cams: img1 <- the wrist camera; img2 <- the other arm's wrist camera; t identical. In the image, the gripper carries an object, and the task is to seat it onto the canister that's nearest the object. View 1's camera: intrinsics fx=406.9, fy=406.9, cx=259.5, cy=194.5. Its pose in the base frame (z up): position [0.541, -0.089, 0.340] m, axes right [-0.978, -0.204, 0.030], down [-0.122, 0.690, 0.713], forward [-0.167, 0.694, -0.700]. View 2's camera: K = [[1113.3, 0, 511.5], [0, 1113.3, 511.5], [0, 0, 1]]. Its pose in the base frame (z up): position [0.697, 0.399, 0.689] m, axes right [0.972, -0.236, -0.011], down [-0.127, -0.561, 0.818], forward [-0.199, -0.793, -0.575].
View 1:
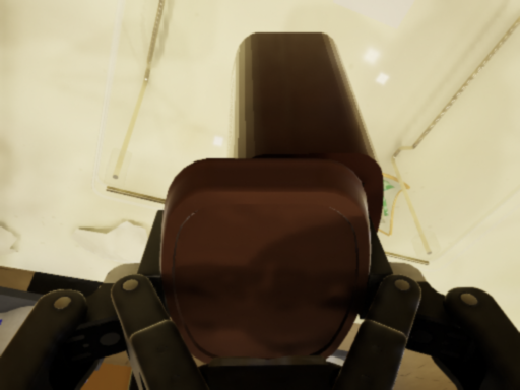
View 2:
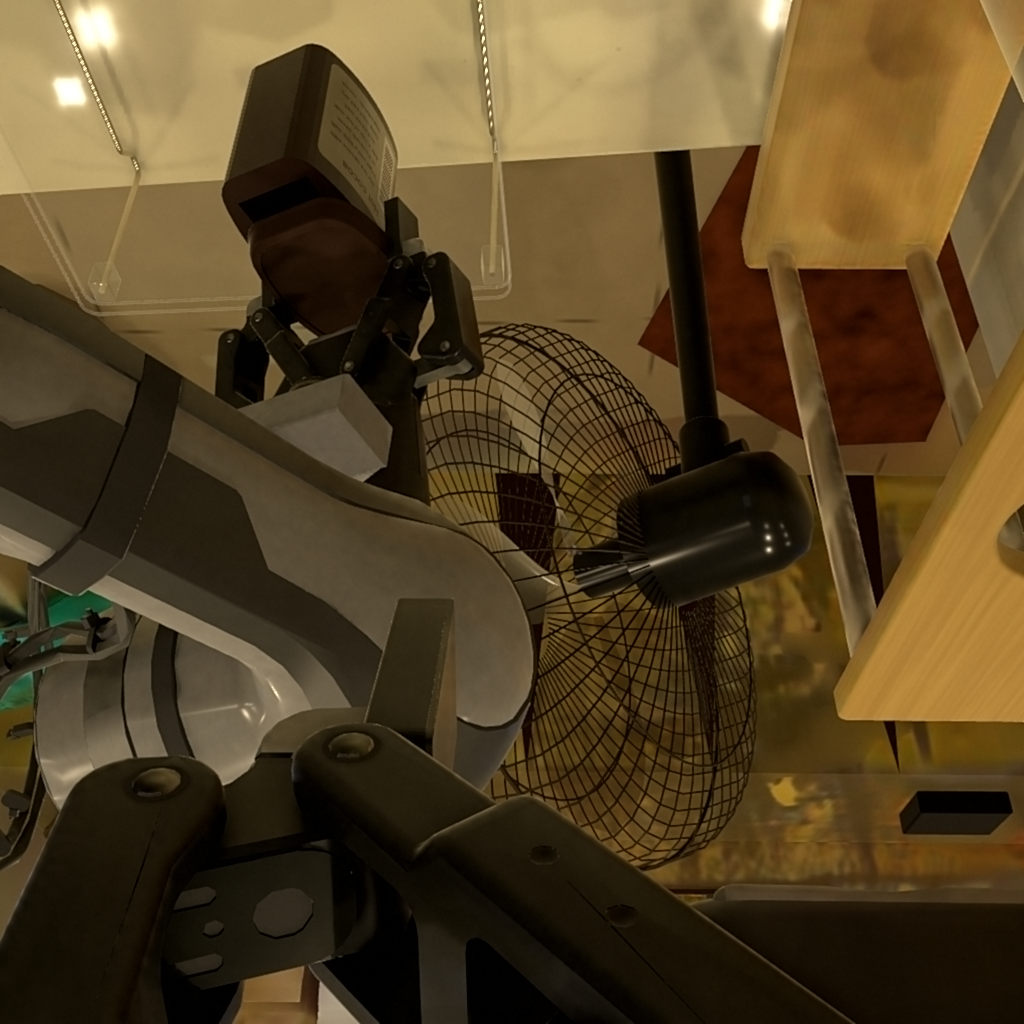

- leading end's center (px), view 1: [264, 269]
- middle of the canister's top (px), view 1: [300, 237]
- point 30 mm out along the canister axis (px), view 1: [308, 300]
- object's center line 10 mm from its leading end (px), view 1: [264, 292]
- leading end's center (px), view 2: [340, 271]
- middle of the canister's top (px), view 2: [306, 234]
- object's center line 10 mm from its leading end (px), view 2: [340, 285]
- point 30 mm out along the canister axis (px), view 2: [299, 273]
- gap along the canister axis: 23.8 mm
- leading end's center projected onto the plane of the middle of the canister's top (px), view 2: [345, 239]
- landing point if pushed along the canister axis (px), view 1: [261, 220]
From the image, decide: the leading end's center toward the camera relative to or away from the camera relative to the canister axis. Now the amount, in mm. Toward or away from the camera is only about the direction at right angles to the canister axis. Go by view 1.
toward, 13.3 mm
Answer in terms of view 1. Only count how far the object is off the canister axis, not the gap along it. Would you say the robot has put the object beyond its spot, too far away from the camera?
No
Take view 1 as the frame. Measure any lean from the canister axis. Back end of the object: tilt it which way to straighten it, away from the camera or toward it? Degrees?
Away from the camera, 6°
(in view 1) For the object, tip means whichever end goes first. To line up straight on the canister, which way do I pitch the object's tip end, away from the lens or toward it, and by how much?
Toward the lens, 6°
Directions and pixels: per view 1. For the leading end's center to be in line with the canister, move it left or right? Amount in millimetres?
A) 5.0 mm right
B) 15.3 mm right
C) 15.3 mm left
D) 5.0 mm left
B
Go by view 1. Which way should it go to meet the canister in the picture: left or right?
Right
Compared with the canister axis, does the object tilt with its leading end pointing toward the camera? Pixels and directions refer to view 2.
yes
